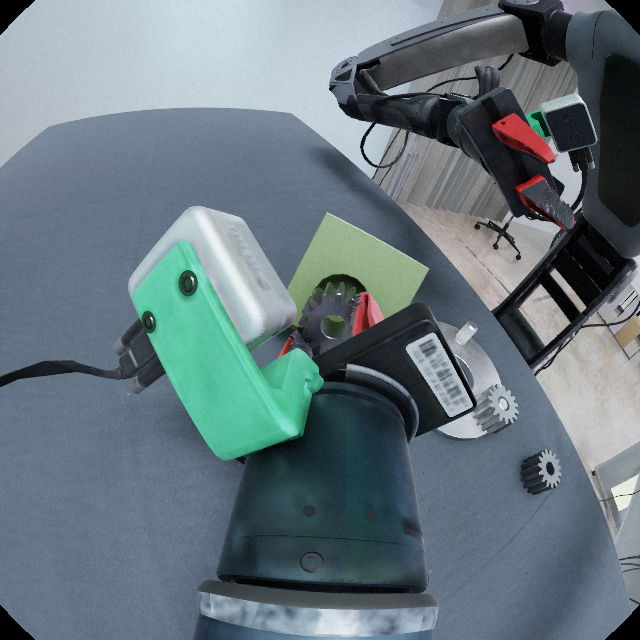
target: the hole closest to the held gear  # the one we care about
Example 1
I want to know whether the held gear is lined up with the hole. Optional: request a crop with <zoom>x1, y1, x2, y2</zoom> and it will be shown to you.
<zoom>280, 250, 390, 360</zoom>
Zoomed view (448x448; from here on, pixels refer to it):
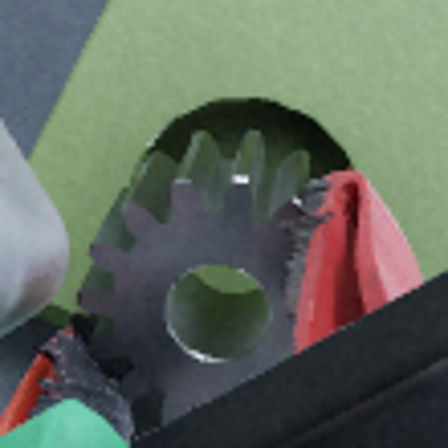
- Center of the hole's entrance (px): [244, 218]
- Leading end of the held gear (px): [233, 250]
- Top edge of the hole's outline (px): [245, 96]
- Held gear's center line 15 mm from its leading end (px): [224, 286]
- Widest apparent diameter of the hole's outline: 241 px
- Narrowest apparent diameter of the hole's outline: 236 px
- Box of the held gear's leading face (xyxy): [109, 129, 360, 364]
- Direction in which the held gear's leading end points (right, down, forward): [0.15, -0.39, 0.91]
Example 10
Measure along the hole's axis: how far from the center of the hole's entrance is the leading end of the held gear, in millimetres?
Hard to tell from nearly end-on: probably 10 to 32 mm. A side view would help.
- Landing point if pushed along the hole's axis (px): [238, 233]
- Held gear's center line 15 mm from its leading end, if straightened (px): [228, 268]
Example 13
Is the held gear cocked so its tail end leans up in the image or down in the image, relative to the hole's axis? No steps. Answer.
Down
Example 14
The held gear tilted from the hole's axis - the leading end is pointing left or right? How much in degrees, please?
2 degrees right
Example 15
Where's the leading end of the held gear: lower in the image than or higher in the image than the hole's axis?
Lower
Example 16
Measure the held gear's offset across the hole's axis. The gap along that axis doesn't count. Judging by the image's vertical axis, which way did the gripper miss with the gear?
Down
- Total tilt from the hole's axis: 11 degrees
